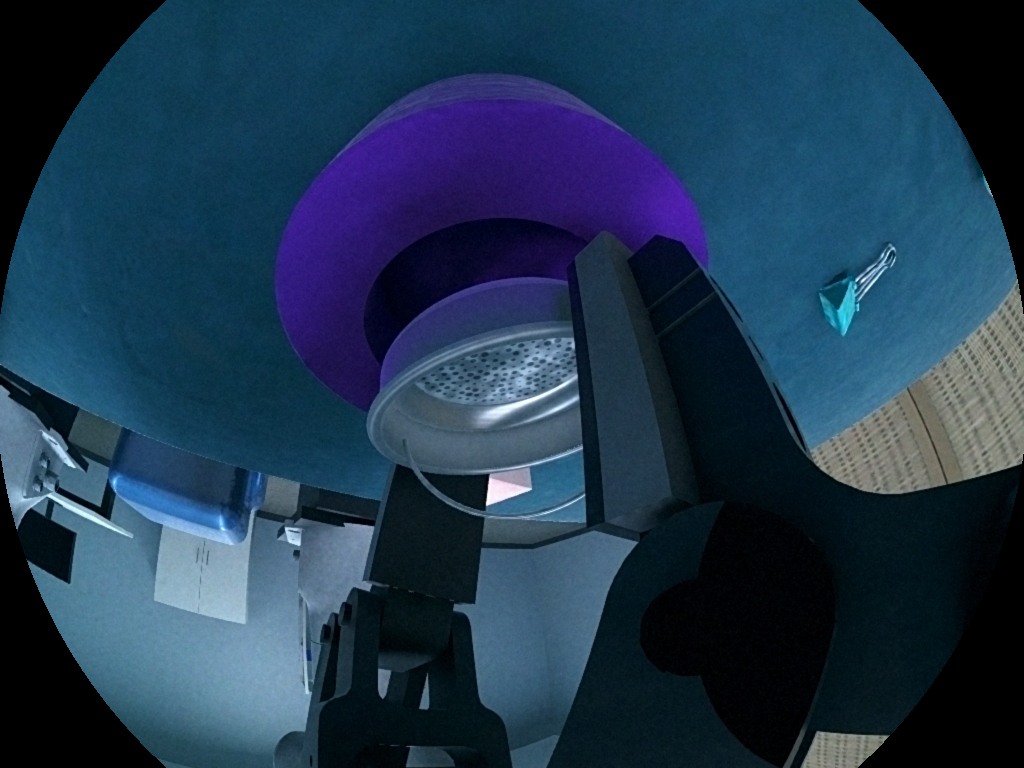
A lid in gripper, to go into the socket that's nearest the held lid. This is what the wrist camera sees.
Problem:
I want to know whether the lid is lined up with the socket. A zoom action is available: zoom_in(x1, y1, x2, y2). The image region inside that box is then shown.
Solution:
zoom_in(320, 110, 850, 640)
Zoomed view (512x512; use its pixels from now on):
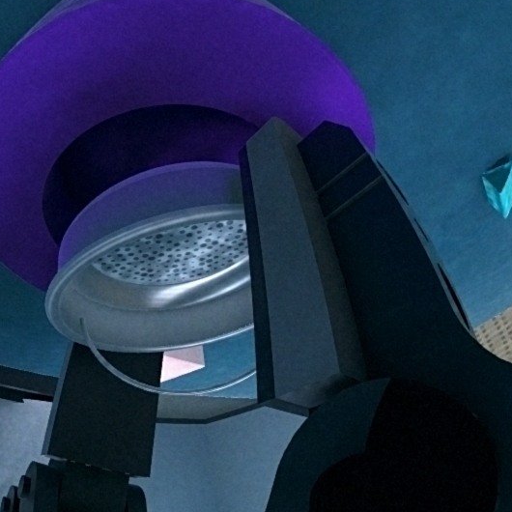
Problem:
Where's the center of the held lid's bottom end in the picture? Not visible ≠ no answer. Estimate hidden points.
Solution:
(179, 236)
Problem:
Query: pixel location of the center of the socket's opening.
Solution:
(171, 219)
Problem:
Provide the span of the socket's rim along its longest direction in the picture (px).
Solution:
254
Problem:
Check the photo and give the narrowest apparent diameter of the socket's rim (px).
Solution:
180
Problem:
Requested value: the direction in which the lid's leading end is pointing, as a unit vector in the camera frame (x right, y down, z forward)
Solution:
[-0.19, -0.85, 0.50]
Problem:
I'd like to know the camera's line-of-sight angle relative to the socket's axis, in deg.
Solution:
48
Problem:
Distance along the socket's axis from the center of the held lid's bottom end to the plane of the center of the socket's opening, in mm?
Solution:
5.3 mm
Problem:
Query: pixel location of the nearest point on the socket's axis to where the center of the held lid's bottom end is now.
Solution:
(173, 238)
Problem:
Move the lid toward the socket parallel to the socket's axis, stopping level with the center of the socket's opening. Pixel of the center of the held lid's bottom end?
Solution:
(177, 217)
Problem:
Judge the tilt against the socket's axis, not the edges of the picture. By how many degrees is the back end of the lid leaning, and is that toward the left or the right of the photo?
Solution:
6°, toward the right.
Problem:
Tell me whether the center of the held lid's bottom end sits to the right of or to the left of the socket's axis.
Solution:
right
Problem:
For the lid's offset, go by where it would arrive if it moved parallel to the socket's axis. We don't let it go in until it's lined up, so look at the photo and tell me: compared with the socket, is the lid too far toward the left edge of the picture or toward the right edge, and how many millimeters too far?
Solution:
Toward the right edge, 1.3 mm
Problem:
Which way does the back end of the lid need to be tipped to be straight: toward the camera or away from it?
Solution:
The back end needs to be tipped toward the camera.
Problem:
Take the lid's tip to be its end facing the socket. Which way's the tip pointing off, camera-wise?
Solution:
Toward the camera.
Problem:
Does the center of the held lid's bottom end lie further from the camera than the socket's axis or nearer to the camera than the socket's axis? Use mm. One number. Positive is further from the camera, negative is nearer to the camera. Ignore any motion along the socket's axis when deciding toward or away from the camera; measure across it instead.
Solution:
-0.3
